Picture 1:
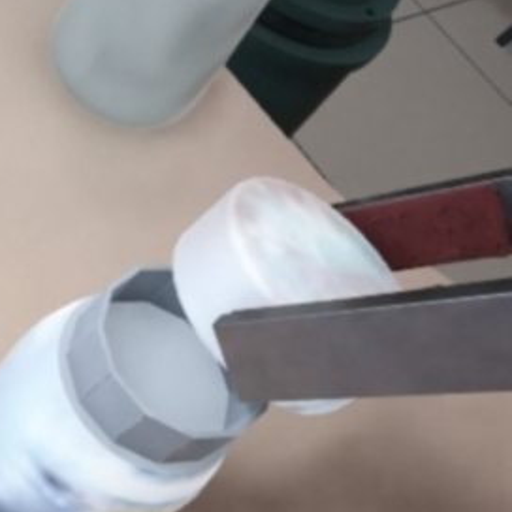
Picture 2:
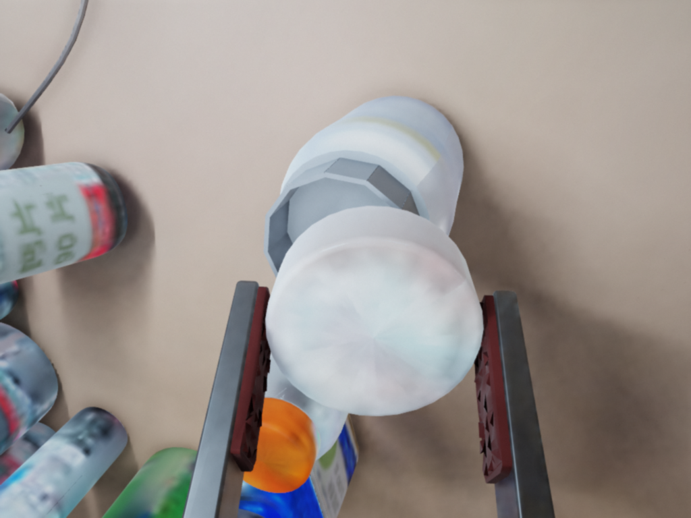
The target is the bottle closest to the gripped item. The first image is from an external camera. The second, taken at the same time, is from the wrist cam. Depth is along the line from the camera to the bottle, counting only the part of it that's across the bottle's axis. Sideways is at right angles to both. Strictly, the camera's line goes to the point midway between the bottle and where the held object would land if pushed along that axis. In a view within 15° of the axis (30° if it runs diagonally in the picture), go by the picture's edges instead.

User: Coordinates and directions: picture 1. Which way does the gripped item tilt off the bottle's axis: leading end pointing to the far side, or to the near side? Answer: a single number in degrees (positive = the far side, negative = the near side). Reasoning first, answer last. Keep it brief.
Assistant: Leading end at (260, 316)
10 mm back along its center line: (292, 292)
If it were straight, that would be at (287, 295)
The difference has a component of 6.6 px to the far side
At about 3.08 px/mm, that's 6.6 / 3.08 = 2.1 mm
Its tail end leans asin(2.1 / 10) = 12° that way, so its leading end points to the near side
Final answer: -12
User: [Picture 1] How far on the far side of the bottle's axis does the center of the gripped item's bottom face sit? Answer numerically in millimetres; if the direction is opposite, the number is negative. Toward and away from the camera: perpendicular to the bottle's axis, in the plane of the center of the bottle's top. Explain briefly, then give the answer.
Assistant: Picture 1: leading end at (260, 316), bottle at (187, 347)
Picture 2: leading end at (373, 293), bottle at (336, 250)
Let g be the gap along the axis, d the offset away from picture 1's camera, and s the offset downward in picture 1
s ≈ 4.9 mm
In picture 1 it looks 17.1 mm out along the axis: 0.68 g + 0.73 d - 0.01 s = 17.1
In picture 2 it looks 14.7 mm across the axis (right is positive): 0.91 d + 0.41 s = 14.7
Solving: g = 10.2 mm, d = 13.9 mm
Final answer: 13.9
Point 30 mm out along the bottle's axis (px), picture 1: (264, 283)
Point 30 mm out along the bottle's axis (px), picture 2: (301, 301)
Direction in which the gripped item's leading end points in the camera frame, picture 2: [0.05, -0.47, 0.88]
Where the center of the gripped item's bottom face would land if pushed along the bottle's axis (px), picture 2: (380, 276)
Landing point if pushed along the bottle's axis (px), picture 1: (235, 336)
